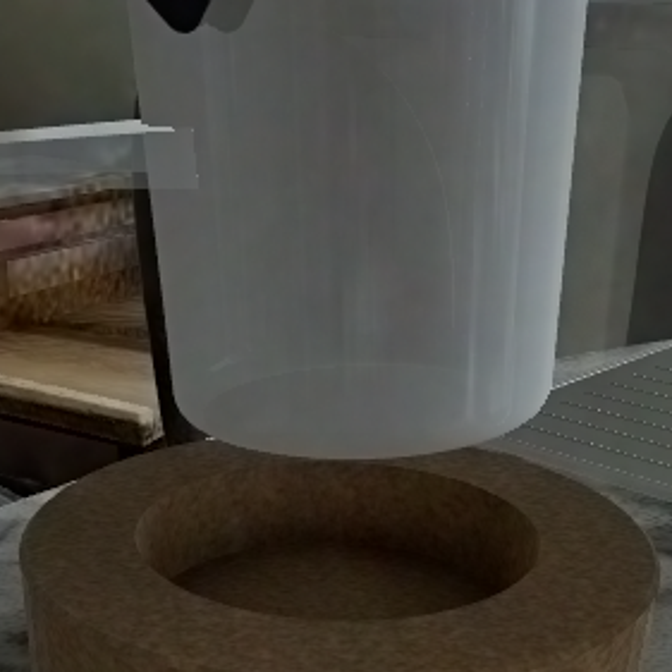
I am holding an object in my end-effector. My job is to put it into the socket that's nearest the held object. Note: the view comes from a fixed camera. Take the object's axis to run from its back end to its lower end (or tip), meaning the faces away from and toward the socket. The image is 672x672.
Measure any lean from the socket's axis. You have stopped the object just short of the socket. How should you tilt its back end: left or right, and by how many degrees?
Right, 3°
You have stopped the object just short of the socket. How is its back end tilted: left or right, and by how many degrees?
Left, 3°
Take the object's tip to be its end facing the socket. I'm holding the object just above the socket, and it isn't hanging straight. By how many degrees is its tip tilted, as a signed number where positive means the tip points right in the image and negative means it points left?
3°
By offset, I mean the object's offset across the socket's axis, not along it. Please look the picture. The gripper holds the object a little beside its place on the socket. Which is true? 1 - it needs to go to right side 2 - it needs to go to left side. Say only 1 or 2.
2
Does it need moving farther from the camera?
No.
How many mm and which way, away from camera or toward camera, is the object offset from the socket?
3 mm away from the camera.
